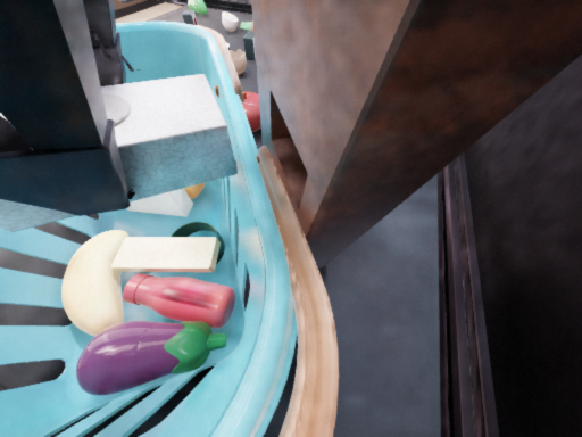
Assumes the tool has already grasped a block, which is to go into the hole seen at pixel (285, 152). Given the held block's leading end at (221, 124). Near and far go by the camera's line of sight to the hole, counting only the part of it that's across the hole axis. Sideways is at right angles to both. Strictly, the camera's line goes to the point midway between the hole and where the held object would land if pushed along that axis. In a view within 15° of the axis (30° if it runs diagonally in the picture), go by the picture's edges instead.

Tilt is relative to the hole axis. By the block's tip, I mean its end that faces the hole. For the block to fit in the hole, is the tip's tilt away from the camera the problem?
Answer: Yes

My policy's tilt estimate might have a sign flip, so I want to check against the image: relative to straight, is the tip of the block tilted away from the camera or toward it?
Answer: The tip is tilted away from the camera.

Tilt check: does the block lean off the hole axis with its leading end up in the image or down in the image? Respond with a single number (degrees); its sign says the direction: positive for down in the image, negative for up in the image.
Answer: -1

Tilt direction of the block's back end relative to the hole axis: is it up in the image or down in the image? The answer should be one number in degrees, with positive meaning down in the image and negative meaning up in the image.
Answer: 1

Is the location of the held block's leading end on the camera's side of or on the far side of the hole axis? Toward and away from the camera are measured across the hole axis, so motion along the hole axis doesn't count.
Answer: Far side

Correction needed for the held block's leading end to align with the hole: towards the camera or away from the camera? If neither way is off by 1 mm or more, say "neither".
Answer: Towards

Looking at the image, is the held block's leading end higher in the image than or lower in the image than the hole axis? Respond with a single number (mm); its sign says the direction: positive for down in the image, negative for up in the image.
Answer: -13.0

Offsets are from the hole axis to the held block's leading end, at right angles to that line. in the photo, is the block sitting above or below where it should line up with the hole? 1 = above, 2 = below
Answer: 1

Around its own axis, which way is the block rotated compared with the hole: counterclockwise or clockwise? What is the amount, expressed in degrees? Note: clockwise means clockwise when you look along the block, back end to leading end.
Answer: Counterclockwise, 7°

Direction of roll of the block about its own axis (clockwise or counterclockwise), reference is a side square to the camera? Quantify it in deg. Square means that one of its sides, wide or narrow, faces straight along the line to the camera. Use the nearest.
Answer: Clockwise, 33°

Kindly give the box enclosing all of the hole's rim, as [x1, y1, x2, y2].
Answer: [270, 88, 308, 210]

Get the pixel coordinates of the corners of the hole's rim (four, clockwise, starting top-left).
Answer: (270, 88), (308, 174), (298, 210), (271, 139)

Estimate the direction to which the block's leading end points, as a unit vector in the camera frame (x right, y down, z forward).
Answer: [0.92, -0.31, 0.25]

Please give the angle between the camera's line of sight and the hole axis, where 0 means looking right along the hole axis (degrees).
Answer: 76°

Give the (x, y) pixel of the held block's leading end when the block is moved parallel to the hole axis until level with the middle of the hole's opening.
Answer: (266, 116)

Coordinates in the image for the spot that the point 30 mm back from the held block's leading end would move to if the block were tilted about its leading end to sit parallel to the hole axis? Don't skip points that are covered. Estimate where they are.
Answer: (134, 140)
